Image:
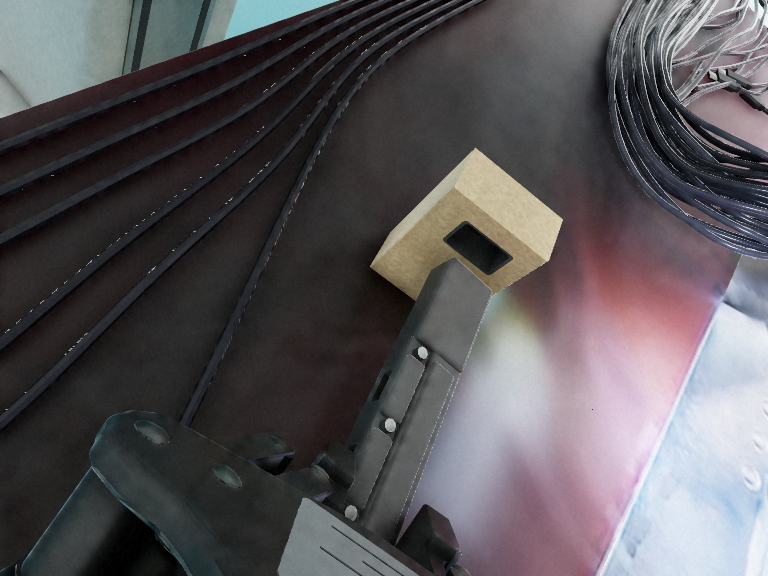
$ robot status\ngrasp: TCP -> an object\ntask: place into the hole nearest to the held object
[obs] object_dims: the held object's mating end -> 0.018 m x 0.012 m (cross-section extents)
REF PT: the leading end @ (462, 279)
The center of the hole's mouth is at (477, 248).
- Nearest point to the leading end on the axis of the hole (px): (462, 281)
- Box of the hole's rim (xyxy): [445, 222, 510, 273]
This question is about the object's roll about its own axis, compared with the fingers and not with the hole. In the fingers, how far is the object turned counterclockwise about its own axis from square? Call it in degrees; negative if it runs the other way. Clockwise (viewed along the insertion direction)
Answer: -15
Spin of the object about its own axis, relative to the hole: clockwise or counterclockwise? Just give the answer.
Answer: Clockwise
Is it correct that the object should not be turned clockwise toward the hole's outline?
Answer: Yes
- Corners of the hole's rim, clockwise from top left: (445, 240), (466, 222), (510, 257), (487, 273)
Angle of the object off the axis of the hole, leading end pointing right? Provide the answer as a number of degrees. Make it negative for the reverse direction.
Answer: -1
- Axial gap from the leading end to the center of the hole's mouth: 15.3 mm
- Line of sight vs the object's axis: 49°
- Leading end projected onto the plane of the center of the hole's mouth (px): (477, 247)
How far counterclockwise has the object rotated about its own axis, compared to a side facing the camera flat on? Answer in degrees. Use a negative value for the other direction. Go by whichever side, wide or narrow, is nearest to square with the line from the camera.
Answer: -28
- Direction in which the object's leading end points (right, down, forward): [0.38, -0.70, 0.60]
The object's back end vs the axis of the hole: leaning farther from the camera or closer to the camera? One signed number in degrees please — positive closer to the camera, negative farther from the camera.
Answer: 1
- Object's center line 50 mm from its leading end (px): (405, 410)
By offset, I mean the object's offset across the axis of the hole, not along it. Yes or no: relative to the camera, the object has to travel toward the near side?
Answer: No
